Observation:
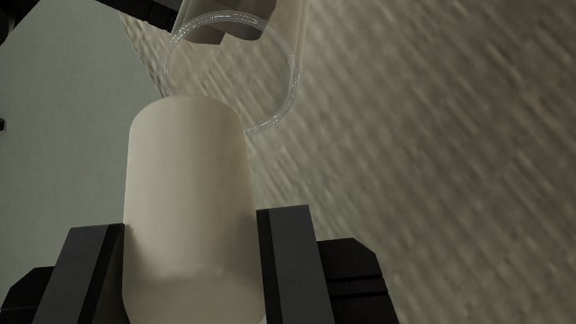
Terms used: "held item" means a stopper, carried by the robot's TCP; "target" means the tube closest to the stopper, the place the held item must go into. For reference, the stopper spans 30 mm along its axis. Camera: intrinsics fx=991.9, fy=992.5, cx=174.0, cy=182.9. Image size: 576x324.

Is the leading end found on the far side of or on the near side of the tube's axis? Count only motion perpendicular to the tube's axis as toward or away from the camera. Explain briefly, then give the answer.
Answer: Leading end at x=186, y=127, tube at x=229, y=78
Gap along the axis ≈ 4.4 mm
Pushed straight in, it lands at x=191, y=112
Its miss has a component of 42.3 px to the far side
Scale that way ≈ 5.93 px/mm
Offset = 42.3 / 5.93 = 7.1 mm
Final answer: Far side

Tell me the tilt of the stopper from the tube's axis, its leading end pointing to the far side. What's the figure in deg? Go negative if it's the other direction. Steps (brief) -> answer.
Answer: Leading end at x=186, y=127
30 mm back along its center line: x=193, y=313
If it were straight, that would be at x=147, y=260
The difference has a component of 49.7 px to the far side
At about 6.06 px/mm, that's 49.7 / 6.06 = 8.2 mm
Its back end leans asin(8.2 / 30) = 16° that way, so its leading end points to the near side
Final answer: -16

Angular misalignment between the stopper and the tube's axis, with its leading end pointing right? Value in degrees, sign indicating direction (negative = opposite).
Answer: -14
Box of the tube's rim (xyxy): [168, 22, 290, 131]
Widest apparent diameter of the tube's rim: 123 px
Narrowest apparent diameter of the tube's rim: 107 px
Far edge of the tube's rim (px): x=214, y=129
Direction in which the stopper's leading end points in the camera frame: [-0.02, -0.81, 0.59]
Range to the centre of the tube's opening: 14.3 cm
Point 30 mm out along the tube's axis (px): x=198, y=202
